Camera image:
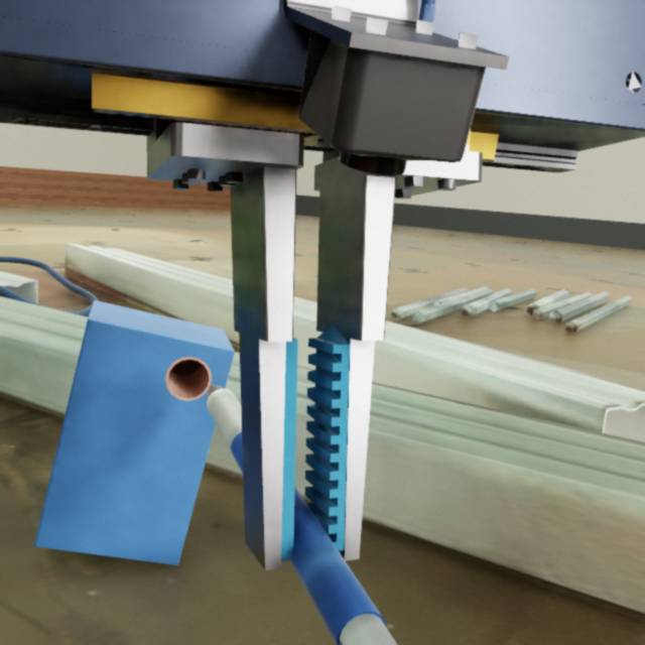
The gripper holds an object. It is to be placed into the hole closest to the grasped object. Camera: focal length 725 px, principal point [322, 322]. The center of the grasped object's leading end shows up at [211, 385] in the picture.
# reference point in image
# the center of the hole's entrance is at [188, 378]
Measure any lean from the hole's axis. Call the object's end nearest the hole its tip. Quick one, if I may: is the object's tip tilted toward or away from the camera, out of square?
Toward
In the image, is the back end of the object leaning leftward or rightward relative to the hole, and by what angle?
Rightward, 5.3°
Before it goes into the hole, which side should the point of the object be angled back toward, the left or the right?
It should be angled back toward the right.
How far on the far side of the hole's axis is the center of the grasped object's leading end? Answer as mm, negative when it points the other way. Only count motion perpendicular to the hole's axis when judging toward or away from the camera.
-0.9
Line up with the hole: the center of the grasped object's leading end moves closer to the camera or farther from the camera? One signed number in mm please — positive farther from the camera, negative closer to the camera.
0.9
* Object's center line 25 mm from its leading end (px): [227, 411]
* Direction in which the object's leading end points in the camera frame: [-0.34, -0.26, 0.90]
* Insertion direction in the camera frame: [-0.24, -0.19, 0.95]
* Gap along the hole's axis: 19.6 mm
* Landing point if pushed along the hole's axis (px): [206, 371]
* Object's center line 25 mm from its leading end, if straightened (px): [218, 407]
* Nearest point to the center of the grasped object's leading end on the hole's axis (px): [192, 393]
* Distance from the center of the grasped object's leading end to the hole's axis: 7.2 mm
